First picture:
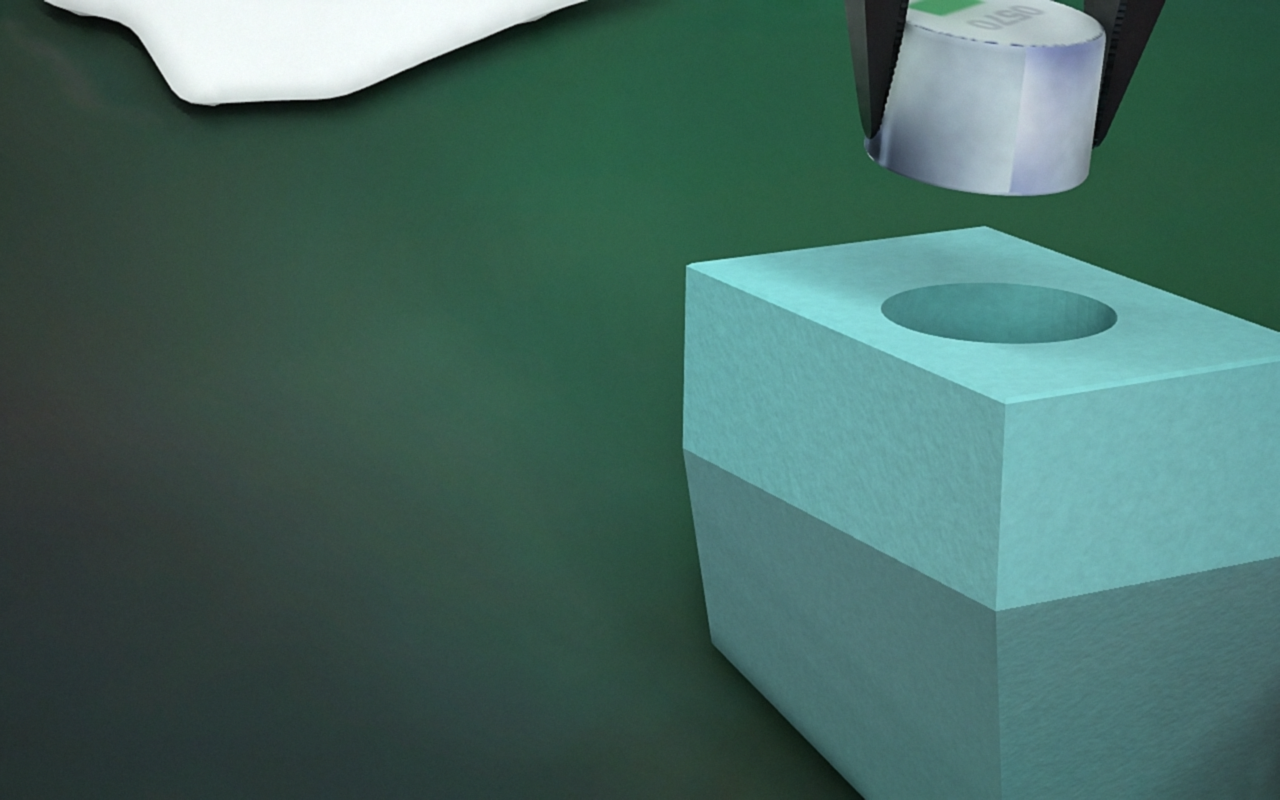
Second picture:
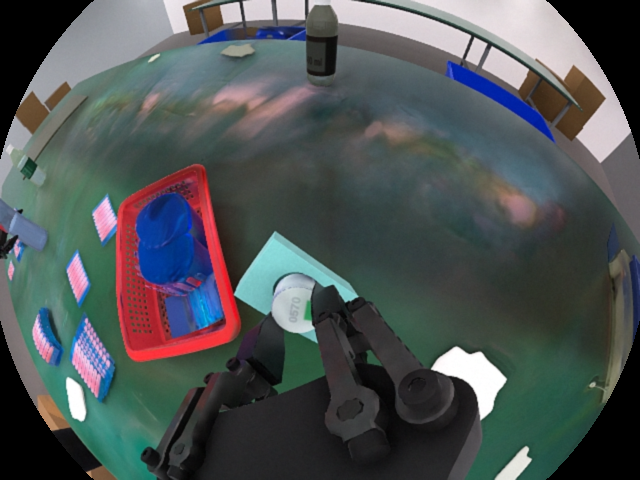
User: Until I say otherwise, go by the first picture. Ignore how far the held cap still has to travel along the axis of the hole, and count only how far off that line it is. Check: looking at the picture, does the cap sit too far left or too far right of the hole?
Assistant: Too far left

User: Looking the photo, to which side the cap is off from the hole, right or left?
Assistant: Left

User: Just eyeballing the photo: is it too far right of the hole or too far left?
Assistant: It's too far left.

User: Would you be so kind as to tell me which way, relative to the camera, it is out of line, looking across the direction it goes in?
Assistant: Toward the camera

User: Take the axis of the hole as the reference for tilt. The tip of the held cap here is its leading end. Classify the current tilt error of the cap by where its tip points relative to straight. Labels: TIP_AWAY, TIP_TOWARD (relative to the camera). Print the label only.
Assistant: TIP_AWAY

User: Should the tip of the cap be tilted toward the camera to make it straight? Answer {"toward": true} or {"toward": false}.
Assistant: {"toward": true}

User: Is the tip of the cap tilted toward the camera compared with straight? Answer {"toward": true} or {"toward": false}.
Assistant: {"toward": false}

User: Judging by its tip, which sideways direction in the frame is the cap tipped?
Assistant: Left

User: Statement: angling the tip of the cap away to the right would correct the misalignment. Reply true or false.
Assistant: true
